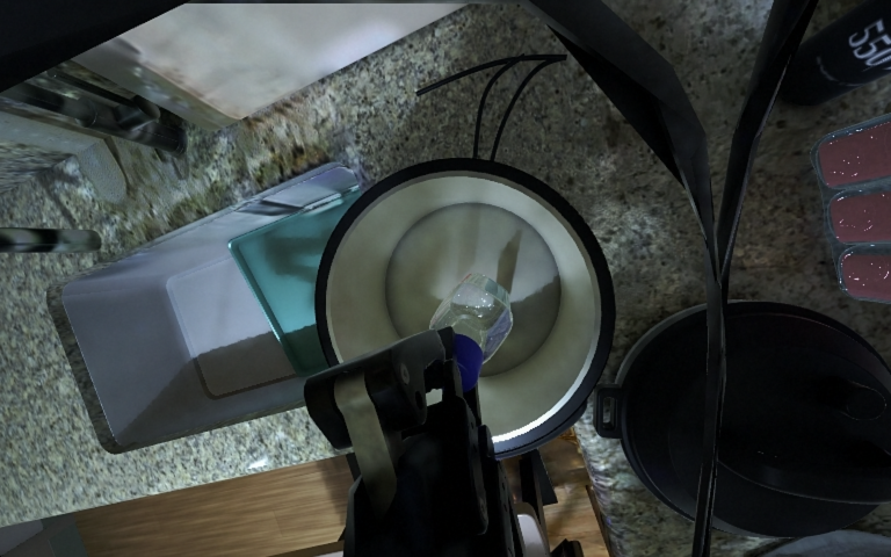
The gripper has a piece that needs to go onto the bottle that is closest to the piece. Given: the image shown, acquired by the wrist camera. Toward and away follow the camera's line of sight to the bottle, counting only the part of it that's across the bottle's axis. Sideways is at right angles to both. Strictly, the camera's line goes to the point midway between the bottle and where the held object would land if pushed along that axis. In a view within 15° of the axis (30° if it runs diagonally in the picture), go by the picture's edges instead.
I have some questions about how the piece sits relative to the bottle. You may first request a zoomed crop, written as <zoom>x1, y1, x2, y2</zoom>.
<zoom>410, 300, 530, 420</zoom>
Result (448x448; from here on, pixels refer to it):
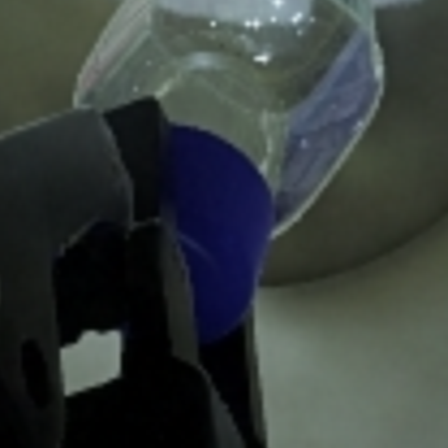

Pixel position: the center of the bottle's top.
[199, 152]

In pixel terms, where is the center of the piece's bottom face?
[181, 198]

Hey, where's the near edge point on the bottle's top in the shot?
[224, 90]

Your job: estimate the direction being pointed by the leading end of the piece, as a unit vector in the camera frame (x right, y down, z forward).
[0.27, -0.45, 0.85]

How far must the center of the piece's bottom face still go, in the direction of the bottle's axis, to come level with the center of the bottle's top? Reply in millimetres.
Unclear at this size: probably 15 to 38 mm. A closer look would help.

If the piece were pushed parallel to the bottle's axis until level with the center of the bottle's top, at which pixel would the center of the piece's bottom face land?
[200, 152]

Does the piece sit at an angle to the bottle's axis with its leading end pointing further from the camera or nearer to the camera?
Nearer

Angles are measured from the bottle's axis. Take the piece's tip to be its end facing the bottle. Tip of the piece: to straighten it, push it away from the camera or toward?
Away
